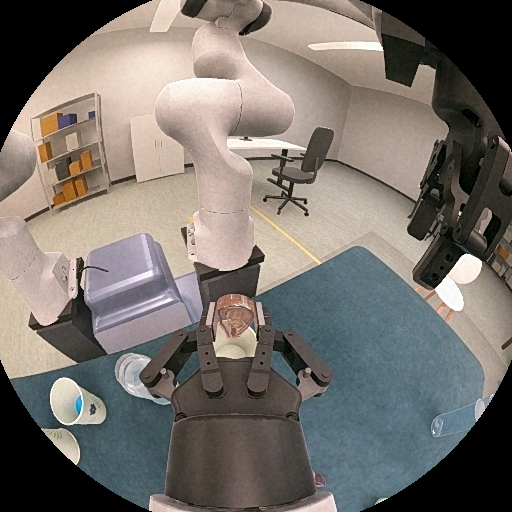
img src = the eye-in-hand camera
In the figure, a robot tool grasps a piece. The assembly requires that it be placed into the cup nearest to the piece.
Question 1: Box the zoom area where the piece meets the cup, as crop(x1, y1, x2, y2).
crop(160, 280, 270, 390)
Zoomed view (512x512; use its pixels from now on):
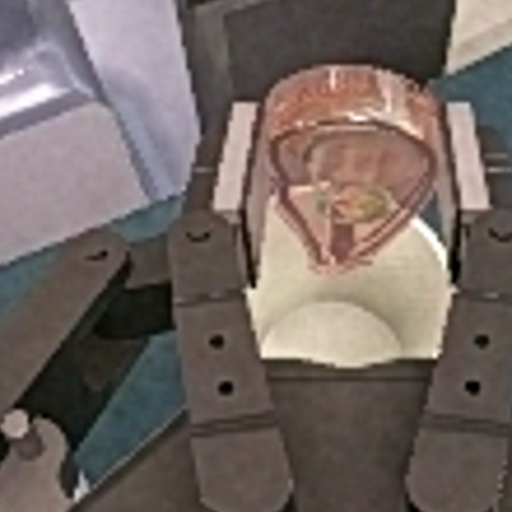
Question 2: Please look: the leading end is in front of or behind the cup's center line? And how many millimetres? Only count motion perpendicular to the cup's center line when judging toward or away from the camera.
5.4 mm behind
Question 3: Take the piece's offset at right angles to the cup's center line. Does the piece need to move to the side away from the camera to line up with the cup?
No
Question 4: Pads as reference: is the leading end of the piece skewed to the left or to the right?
left
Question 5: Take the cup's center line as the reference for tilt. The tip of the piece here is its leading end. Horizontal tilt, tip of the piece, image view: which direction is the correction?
Right
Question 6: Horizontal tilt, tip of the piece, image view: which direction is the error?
Left
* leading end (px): [329, 259]
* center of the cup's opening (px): [328, 295]
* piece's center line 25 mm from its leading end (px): [334, 221]
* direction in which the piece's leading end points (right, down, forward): [-0.16, 0.73, 0.66]
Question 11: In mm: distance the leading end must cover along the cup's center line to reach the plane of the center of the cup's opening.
Unclear at this size: probably 0 to 21 mm. A closer look would settle it.
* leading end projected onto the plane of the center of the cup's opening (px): [329, 278]
